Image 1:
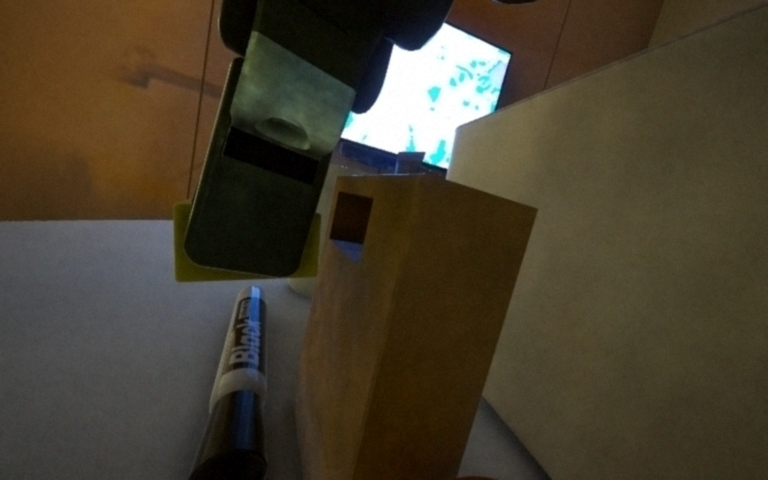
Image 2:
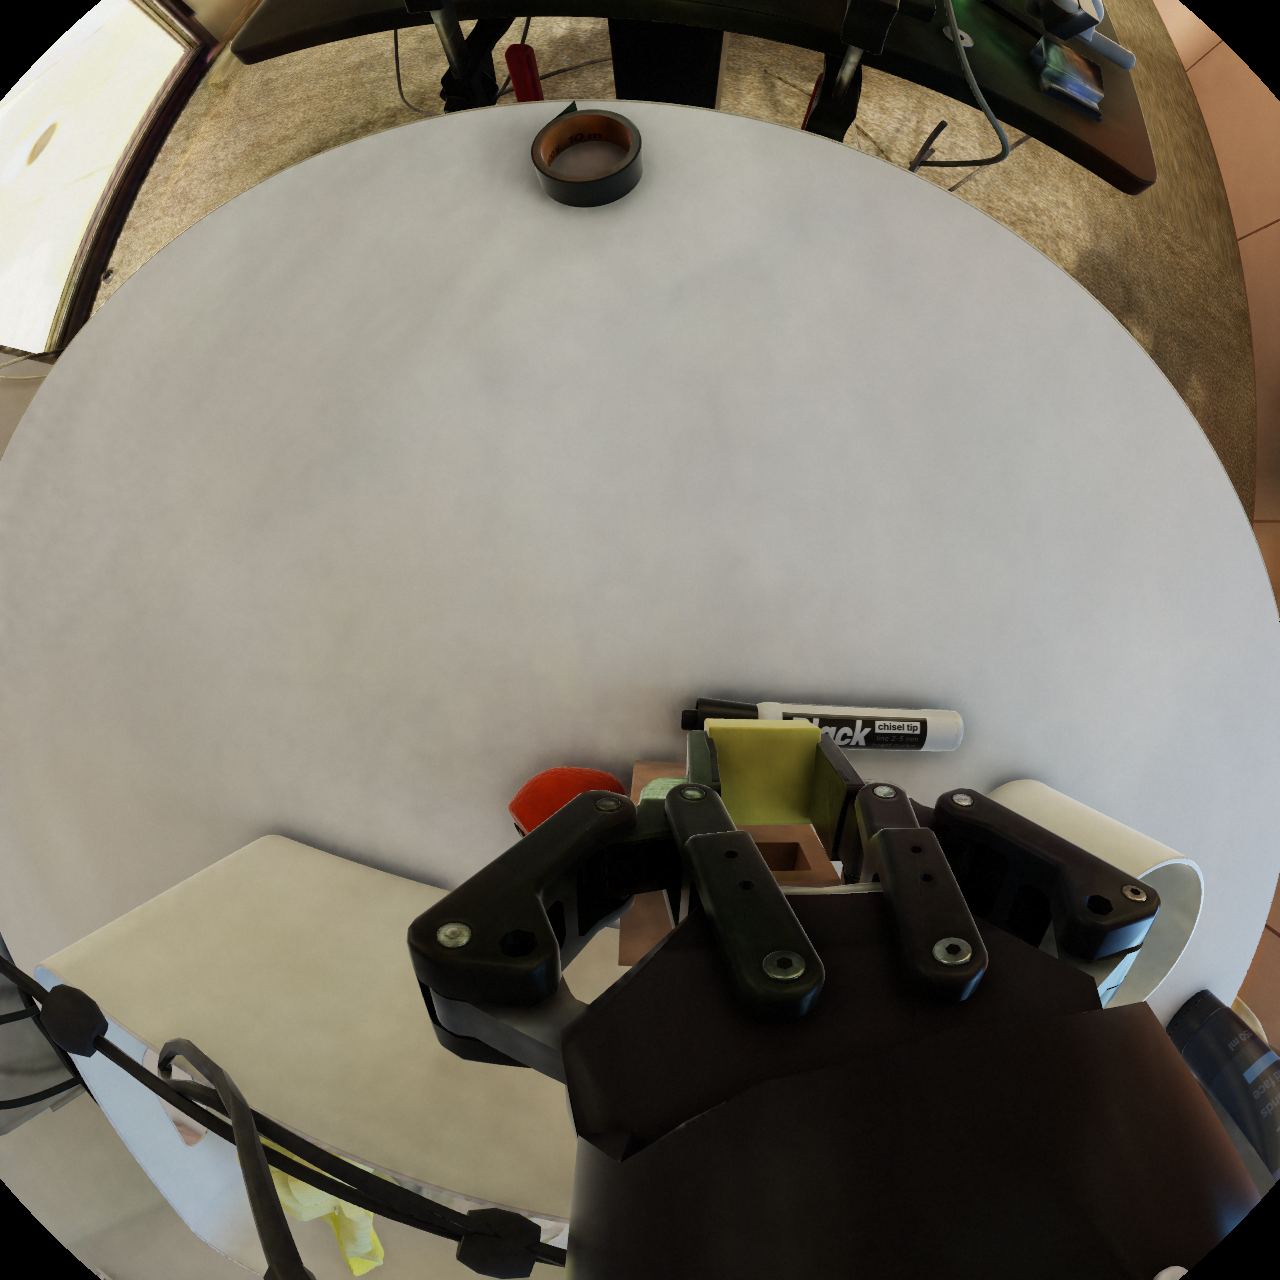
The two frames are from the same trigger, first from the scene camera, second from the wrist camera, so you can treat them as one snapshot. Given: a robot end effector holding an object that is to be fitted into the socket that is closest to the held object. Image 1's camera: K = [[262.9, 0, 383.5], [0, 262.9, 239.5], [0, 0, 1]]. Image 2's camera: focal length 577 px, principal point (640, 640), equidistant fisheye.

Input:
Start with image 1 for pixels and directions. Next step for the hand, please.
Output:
Swing the object's rear end 7.1° toward the top of the picture, pivoting on its leading end. Shift the object 5.3 mm toward the top of the picture and 1.8 mm nearer to the camera. Then push it straight in.
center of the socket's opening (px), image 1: (347, 222)
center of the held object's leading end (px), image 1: (308, 233)
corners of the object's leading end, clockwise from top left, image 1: (302, 201), (322, 213), (317, 278), (299, 246)
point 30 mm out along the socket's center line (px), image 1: (235, 201)
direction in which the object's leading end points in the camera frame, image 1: [0.90, 0.02, 0.44]
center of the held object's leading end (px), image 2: (755, 816)
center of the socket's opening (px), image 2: (750, 856)
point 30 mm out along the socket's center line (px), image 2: (761, 761)
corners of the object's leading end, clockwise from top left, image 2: (699, 808), (800, 808), (813, 824), (703, 825)
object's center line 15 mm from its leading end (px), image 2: (758, 768)
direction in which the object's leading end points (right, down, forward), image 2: [-0.03, 1.00, 0.02]
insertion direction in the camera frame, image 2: [-0.05, 0.99, 0.14]
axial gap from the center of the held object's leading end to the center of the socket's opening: 10.4 mm
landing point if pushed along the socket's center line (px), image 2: (751, 847)
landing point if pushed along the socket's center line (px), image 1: (342, 238)
